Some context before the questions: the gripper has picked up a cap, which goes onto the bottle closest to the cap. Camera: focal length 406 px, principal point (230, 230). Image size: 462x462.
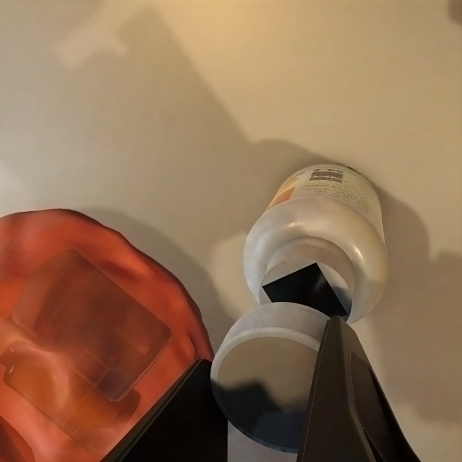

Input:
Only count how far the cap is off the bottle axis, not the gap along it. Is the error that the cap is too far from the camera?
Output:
Yes
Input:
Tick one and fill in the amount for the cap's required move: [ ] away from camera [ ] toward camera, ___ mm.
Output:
Toward camera, 6.2 mm
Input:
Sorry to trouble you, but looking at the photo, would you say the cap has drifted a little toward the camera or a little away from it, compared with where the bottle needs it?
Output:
away
